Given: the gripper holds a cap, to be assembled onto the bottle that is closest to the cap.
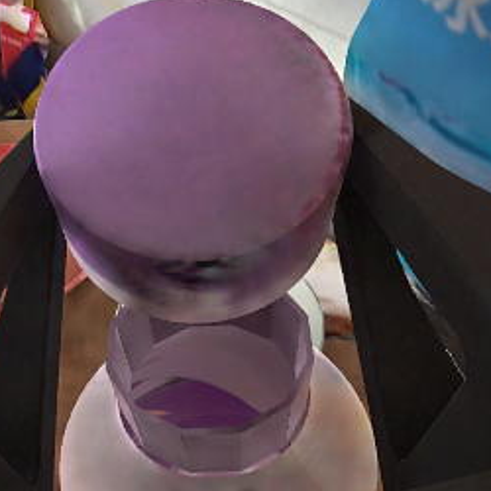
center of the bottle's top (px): (209, 344)
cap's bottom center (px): (196, 191)
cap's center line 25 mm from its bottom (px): (192, 119)
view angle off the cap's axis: 25°
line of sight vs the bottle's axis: 29°
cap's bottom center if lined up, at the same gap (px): (199, 243)
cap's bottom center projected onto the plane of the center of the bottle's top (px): (205, 297)
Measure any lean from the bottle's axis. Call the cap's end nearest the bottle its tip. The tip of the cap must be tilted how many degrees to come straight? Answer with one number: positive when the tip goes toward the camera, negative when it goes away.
+18°
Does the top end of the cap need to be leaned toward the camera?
No
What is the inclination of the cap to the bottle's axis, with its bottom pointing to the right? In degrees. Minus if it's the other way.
-1
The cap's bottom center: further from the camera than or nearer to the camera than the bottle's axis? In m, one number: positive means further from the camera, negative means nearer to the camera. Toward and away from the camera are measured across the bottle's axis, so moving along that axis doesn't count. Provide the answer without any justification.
0.0121
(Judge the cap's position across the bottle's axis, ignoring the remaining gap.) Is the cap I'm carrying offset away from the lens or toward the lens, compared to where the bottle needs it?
It's offset away from the lens.
